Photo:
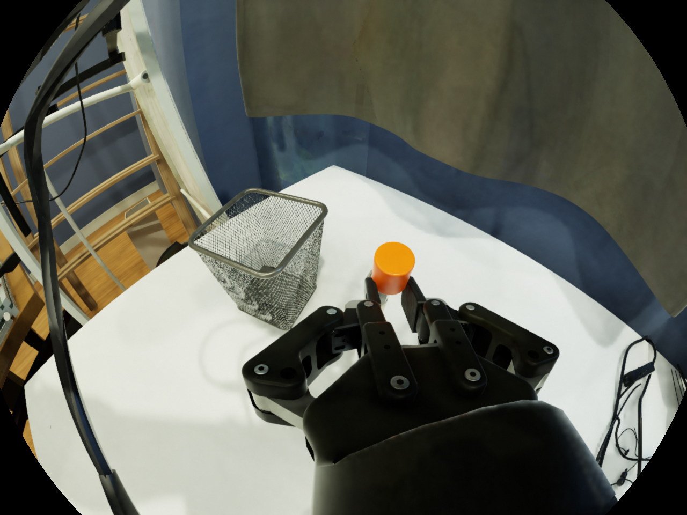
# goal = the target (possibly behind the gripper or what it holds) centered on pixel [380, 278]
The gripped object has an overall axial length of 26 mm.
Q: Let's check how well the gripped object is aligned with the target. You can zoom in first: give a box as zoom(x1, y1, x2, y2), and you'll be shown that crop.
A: zoom(350, 230, 450, 330)
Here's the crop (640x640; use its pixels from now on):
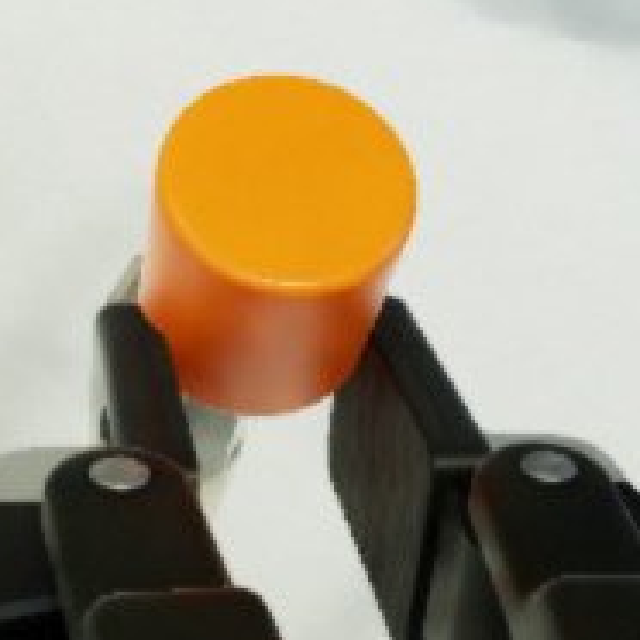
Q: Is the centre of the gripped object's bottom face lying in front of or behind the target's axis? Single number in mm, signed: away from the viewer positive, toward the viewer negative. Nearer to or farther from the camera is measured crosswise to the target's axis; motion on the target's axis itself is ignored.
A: -6
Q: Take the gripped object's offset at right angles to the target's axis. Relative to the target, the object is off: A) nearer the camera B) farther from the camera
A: A
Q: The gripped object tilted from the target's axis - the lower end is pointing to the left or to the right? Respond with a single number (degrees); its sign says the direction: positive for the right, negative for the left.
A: 0
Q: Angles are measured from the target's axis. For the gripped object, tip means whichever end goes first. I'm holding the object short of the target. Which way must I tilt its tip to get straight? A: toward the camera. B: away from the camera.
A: A
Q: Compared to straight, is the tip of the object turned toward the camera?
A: No
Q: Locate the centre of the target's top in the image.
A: (194, 307)
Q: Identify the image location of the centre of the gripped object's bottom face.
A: (252, 315)
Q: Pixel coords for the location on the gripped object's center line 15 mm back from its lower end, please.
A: (272, 241)
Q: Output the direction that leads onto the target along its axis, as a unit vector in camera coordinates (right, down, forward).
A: [-0.03, 0.69, 0.72]
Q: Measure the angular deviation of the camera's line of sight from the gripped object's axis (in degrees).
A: 30
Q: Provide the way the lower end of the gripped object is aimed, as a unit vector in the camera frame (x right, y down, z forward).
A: [0.02, 0.55, 0.83]
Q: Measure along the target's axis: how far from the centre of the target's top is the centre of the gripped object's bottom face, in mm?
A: 8 mm
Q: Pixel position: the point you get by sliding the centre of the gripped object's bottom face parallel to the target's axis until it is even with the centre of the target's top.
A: (239, 364)
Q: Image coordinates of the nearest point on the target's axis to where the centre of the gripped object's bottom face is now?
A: (204, 258)
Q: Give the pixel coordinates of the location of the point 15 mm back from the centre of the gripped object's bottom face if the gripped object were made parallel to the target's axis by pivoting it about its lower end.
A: (277, 219)
